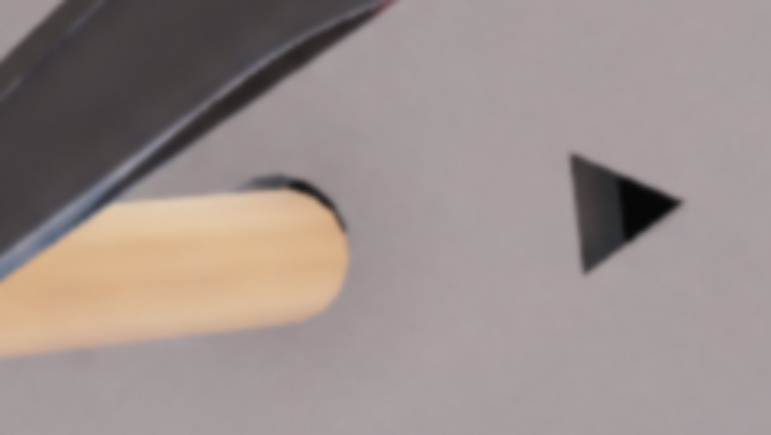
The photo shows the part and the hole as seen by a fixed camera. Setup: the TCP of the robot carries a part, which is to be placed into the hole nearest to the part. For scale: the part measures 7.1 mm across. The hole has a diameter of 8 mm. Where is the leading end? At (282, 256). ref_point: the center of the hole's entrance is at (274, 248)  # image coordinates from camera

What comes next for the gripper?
Move the part 3.6 mm left. Then slide it straight in.
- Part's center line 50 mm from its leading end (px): (153, 270)
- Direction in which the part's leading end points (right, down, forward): [0.13, 0.01, 0.99]
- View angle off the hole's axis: 7°
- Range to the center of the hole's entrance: 71.8 cm
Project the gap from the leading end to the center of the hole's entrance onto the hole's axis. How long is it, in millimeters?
Hard to tell from nearly end-on: roughly 0 to 57 mm. A look from the side would settle it.
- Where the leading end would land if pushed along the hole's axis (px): (339, 250)
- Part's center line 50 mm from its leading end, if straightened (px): (151, 271)
